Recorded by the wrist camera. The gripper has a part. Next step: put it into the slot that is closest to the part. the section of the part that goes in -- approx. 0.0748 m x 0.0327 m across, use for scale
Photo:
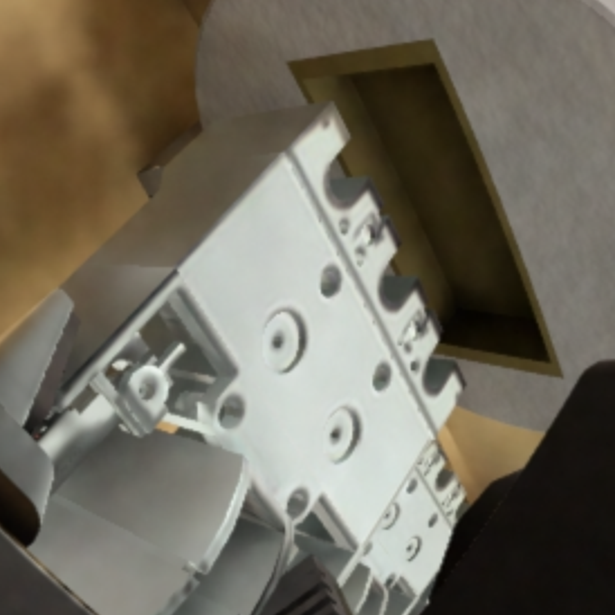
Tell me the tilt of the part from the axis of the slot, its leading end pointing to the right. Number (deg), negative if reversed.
-3
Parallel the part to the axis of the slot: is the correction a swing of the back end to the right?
no
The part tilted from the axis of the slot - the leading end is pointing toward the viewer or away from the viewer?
away
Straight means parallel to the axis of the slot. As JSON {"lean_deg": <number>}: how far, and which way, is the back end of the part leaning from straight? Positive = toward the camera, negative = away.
{"lean_deg": 5}
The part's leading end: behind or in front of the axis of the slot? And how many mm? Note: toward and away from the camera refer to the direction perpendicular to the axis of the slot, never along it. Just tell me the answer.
behind, 10.8 mm
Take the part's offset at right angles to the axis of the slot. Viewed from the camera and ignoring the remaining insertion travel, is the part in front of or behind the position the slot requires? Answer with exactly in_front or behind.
behind
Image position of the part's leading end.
(347, 258)
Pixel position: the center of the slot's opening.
(436, 227)
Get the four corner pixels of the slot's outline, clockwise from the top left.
(302, 79), (434, 62), (551, 363), (433, 342)
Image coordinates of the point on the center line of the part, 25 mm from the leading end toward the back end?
(284, 340)
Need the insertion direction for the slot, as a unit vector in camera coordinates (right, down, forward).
[0.66, -0.60, 0.45]
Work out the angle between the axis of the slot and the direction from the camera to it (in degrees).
53°
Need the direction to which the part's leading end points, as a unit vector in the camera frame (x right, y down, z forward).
[0.60, -0.59, 0.54]
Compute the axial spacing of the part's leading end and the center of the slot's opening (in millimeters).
13.3 mm
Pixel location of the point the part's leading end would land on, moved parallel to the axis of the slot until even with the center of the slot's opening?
(380, 219)
